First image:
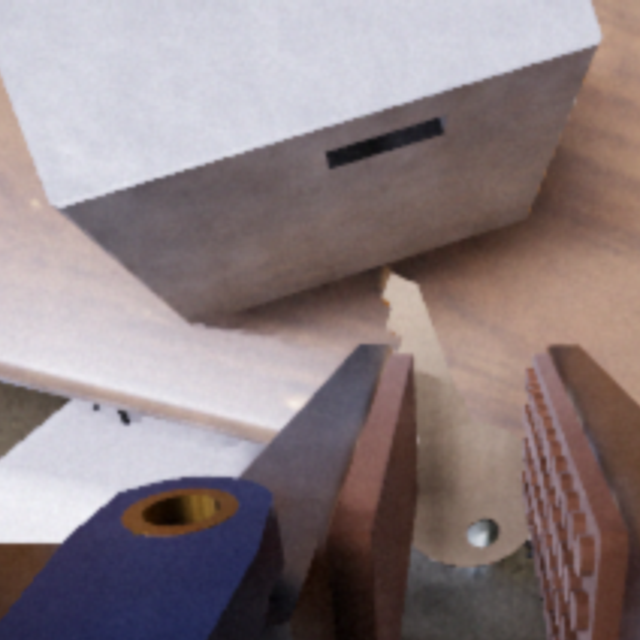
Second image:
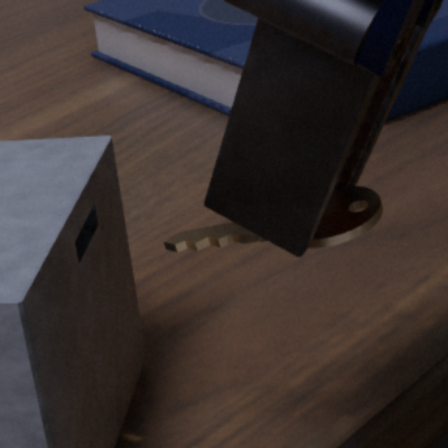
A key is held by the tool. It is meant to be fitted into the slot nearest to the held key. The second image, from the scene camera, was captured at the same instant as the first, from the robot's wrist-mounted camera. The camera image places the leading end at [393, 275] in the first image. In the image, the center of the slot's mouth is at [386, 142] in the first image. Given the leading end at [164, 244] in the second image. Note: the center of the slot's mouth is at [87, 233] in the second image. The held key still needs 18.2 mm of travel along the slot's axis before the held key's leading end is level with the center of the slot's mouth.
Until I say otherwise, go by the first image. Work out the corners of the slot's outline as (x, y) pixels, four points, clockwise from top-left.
[325, 152], [446, 115], [444, 134], [328, 169]

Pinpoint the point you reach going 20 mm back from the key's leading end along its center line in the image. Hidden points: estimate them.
[435, 399]

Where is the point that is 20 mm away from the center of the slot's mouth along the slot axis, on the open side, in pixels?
[431, 274]

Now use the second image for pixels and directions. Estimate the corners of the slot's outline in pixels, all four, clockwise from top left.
[94, 203], [98, 224], [78, 264], [74, 241]

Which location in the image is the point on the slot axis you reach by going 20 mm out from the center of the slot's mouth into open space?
[177, 230]

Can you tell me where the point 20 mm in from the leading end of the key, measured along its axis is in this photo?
[256, 228]

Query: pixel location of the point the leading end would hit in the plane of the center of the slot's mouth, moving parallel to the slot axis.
[81, 247]

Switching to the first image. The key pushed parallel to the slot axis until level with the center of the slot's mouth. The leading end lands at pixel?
[351, 155]

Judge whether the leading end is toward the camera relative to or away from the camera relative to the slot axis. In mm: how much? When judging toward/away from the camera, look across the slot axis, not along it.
Toward, 0.1 mm

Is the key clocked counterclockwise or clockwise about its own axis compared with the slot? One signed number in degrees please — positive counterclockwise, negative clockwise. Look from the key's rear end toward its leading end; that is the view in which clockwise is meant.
1

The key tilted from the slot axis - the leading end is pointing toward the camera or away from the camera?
Away

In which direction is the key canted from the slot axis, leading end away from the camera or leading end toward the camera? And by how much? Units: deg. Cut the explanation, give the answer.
Away, 10 degrees

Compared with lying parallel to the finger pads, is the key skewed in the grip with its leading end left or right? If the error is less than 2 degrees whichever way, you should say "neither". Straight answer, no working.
Left

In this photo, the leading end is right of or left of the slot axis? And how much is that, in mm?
Left, 5.5 mm

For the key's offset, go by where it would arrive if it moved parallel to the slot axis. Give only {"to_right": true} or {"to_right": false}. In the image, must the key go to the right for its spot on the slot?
{"to_right": true}

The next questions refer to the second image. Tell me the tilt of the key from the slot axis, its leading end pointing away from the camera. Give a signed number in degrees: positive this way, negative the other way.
5

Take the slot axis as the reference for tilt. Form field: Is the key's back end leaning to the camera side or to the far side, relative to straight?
The back end leans 5° to the camera side.
